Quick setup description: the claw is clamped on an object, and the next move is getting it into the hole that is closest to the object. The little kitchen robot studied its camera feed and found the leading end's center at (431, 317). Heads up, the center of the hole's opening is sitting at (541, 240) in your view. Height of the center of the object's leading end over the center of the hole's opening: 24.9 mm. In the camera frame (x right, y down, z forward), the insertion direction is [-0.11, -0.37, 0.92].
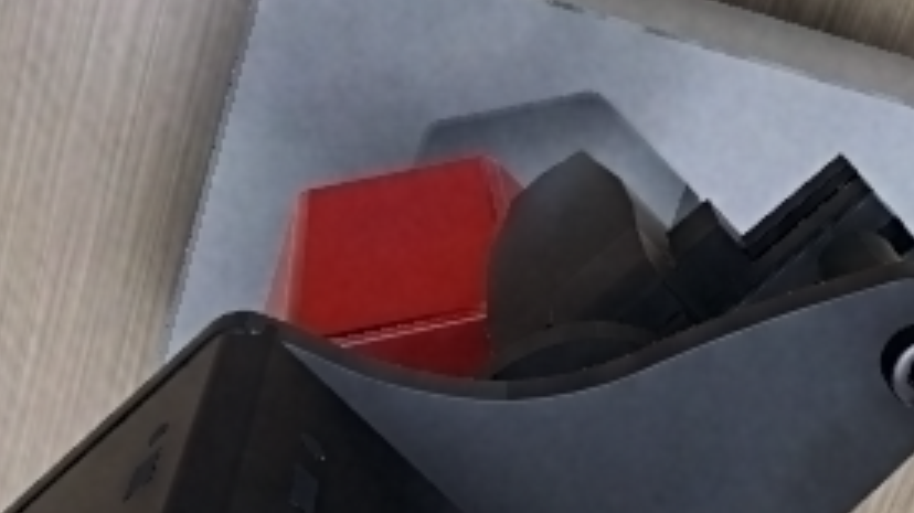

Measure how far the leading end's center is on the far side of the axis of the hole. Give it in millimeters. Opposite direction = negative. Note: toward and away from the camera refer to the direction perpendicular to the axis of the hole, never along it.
-3.8

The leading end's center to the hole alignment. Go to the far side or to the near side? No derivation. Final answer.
far side

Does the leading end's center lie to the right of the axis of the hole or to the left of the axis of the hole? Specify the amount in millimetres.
left, 15.7 mm

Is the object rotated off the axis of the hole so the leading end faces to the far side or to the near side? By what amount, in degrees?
0°

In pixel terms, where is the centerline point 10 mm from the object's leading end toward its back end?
(435, 355)

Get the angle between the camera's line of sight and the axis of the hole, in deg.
24°

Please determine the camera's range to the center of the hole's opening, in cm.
21.5 cm

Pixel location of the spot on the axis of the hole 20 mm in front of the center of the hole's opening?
(558, 304)

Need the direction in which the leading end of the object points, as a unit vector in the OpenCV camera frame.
[-0.11, -0.37, 0.92]

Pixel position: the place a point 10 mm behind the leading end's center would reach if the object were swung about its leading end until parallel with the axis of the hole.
(435, 355)

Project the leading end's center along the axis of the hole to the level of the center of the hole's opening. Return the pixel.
(424, 235)
